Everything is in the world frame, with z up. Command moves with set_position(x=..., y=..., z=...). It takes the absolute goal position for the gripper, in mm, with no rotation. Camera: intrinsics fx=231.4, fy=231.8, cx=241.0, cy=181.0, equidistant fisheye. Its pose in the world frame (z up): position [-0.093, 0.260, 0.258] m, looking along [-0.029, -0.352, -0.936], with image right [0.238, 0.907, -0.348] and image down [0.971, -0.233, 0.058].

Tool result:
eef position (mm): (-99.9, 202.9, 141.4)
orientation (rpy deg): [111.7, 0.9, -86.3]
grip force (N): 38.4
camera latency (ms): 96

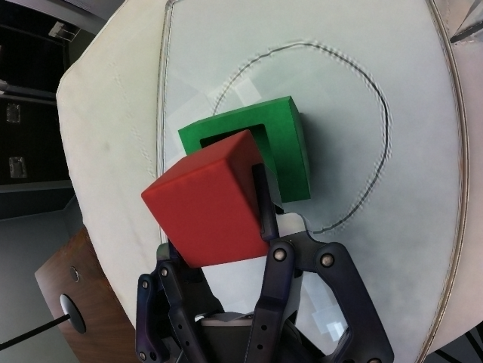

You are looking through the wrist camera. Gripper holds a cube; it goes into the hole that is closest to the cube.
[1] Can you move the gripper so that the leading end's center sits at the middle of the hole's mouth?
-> set_position(x=-110.2, y=200.9, z=113.2)
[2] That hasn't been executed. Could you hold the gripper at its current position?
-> set_position(x=-99.9, y=202.9, z=141.4)
